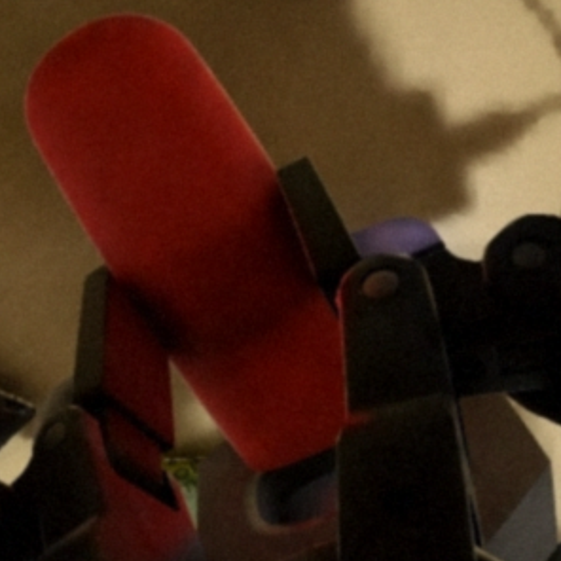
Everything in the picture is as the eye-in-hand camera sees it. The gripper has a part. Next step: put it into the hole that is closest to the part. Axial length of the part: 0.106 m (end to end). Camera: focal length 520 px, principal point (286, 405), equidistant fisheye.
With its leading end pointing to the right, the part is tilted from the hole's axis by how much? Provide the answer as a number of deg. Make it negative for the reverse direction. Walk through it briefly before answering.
Leading end at (319, 425)
50 mm back along its center line: (219, 265)
If it were straight, that would be at (223, 262)
The difference has a component of 4.6 px to the left
At about 4.82 px/mm, that's 4.6 / 4.82 = 1.0 mm
Its back end leans asin(1.0 / 50) = 1° that way, so its leading end points to the right
Final answer: 1
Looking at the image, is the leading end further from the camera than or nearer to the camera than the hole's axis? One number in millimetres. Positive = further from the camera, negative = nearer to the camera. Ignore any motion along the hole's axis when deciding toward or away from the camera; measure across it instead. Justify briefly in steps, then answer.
Leading end at (319, 425), hole at (344, 463)
Gap along the axis ≈ 2.1 mm
Pushed straight in, it lands at (322, 430)
Its miss has a component of 40.0 px further from the camera
Scale that way ≈ 2.67 px/mm
Offset = 40.0 / 2.67 = 15.0 mm
Final answer: 15.0
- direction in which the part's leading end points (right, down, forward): [0.44, 0.68, 0.58]
